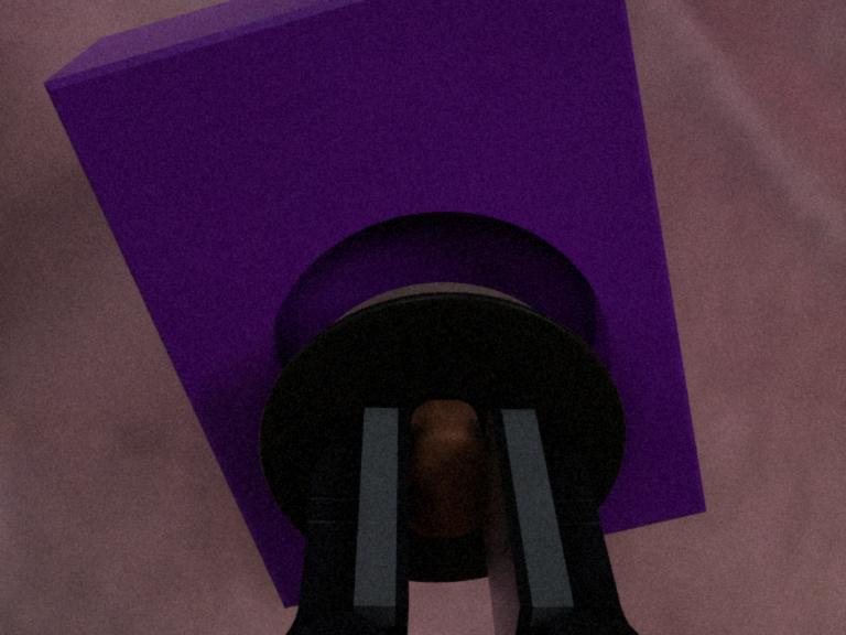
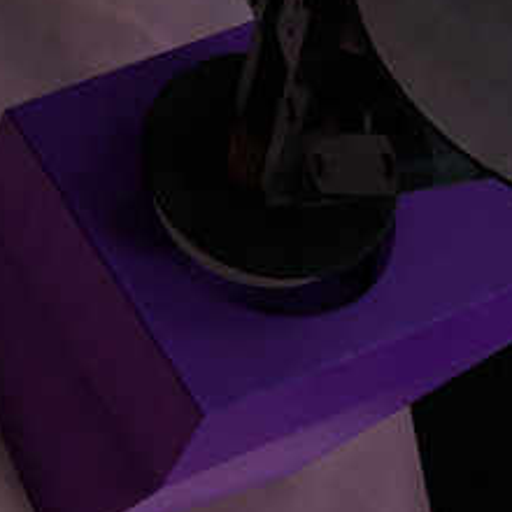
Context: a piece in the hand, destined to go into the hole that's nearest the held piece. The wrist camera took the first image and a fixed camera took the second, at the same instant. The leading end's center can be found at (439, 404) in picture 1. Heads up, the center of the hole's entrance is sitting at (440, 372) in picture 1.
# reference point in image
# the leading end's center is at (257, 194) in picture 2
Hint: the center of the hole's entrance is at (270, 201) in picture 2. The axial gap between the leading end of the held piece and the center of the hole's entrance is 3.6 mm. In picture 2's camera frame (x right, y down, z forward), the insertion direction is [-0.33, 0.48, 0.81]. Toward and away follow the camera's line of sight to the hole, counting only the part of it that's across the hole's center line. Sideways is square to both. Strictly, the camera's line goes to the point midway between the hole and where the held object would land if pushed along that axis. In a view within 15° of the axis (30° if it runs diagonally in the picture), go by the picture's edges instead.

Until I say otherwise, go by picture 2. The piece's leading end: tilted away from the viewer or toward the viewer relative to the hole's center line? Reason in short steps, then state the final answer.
Leading end at (257, 194)
10 mm back along its center line: (268, 171)
If it were straight, that would be at (271, 171)
The difference has a component of 1.3 px toward the viewer
At about 3.49 px/mm, that's 1.3 / 3.49 = 0.4 mm
Its rear end leans asin(0.4 / 10) = 2° that way, so its leading end points away from the viewer
Answer: Away
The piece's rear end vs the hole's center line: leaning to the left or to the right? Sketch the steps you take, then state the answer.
Leading end at (257, 194)
10 mm back along its center line: (268, 171)
If it were straight, that would be at (271, 171)
The difference has a component of 2.3 px to the left
At about 4.45 px/mm, that's 2.3 / 4.45 = 0.5 mm
Its rear end leans asin(0.5 / 10) = 3° that way, so its leading end points to the right
Answer: Left
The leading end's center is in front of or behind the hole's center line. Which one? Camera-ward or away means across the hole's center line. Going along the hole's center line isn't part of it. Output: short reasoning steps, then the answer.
Picture 2: leading end at (257, 194), hole at (270, 201)
Picture 1: leading end at (439, 404), hole at (440, 372)
Let g be the gap along the axis, d the offset away from picture 2's camera, and s the offset to the right in picture 2
s ≈ -3.3 mm
In picture 2 it looks -0.1 mm out along the axis: 0.61 g + 0.79 d = -0.1
In picture 1 it looks 5.6 mm out along the axis: 0.52 g - 0.64 d - 0.56 s = 5.6
Solving: g = 3.6 mm, d = -2.9 mm
Answer: In front
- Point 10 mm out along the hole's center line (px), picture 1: (443, 403)
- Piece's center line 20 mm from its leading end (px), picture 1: (445, 480)
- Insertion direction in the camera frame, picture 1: [-0.04, -0.47, 0.88]
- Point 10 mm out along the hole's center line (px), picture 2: (283, 178)
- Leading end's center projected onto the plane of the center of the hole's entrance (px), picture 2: (252, 202)
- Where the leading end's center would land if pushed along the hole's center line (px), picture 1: (438, 393)
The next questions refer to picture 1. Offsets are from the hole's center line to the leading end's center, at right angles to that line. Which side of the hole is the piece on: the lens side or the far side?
the far side
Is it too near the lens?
No
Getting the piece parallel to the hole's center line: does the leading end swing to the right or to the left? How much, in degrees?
Left, 1°
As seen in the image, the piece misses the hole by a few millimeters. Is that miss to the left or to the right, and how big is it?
To the left, 0.6 mm
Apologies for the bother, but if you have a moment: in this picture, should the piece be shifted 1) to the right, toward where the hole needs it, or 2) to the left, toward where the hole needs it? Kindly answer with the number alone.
1
